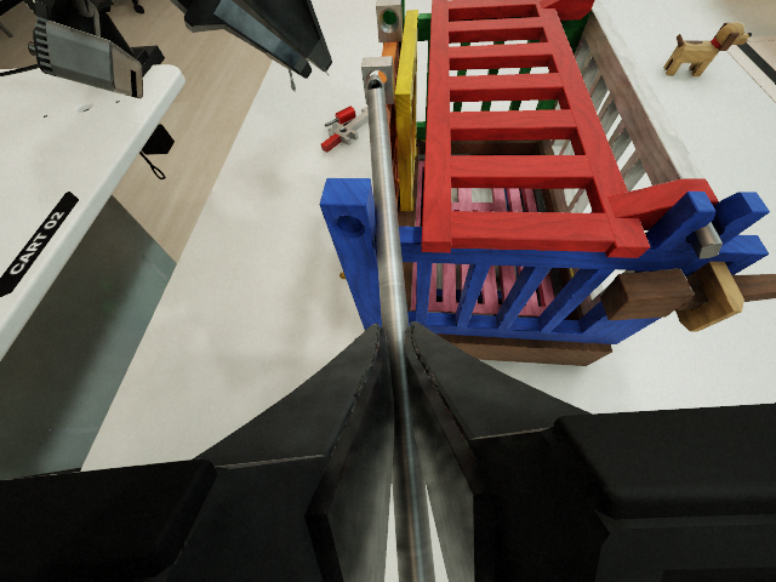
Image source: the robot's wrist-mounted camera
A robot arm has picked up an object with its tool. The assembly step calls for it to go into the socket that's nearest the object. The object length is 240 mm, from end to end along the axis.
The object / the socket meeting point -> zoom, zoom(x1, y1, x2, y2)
zoom(300, 0, 430, 130)
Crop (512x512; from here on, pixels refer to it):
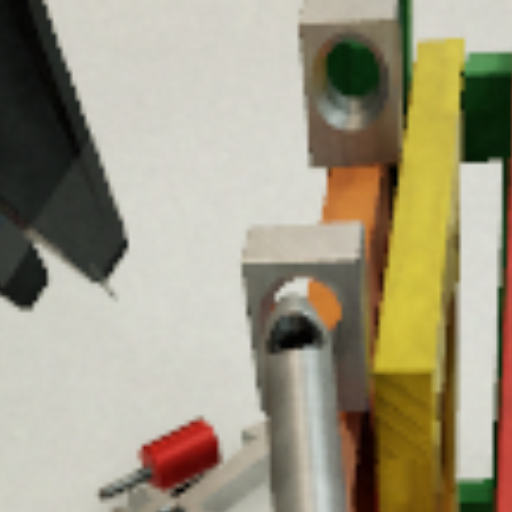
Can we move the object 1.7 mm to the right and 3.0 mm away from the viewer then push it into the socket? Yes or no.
No. Swing the object's tail end 10 deg to the left, pivoting on its leading end. Then make that move, and push it straight in.
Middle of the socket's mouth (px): (305, 324)
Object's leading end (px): (293, 312)
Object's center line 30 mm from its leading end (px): (308, 487)
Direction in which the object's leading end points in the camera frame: [-0.07, -0.91, 0.42]
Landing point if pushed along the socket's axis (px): (297, 294)
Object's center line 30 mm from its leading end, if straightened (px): (262, 467)
